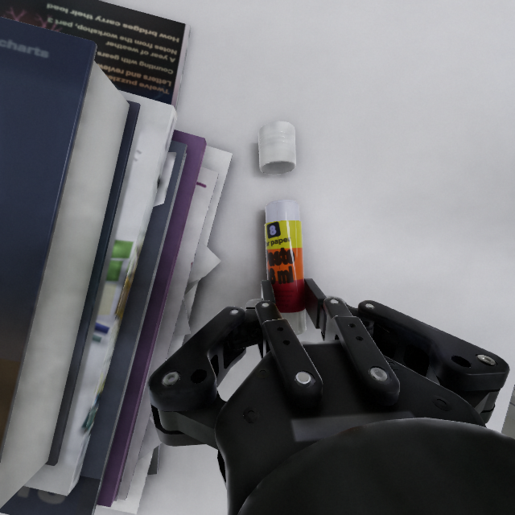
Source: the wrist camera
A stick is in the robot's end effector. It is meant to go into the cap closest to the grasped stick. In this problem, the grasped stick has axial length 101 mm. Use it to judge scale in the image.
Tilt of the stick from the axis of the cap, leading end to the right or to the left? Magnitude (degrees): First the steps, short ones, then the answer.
Leading end at (281, 203)
50 mm back along its center line: (284, 265)
If it were straight, that would be at (284, 265)
The difference has a component of 0.7 px to the right
At about 1.26 px/mm, that's 0.7 / 1.26 = 0.6 mm
Its rear end leans asin(0.6 / 50) = 1° that way, so its leading end points to the left
=> 1° left

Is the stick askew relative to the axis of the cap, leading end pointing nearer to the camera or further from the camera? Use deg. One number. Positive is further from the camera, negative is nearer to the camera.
0

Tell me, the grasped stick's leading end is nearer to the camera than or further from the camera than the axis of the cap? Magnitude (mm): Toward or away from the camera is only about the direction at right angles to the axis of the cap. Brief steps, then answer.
Leading end at (281, 203), cap at (277, 168)
Gap along the axis ≈ 28.3 mm
Pushed straight in, it lands at (280, 167)
Its miss has a component of 1.0 px nearer to the camera
Scale that way ≈ 0.48 px/mm
Offset = 1.0 / 0.48 = 2.1 mm
=> 2.1 mm nearer
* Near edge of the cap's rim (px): (277, 161)
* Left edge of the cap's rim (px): (260, 169)
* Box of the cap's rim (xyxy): [260, 161, 294, 174]
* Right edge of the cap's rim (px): (294, 166)
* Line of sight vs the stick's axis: 77°
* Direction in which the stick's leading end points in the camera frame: [-0.05, -1.00, -0.02]
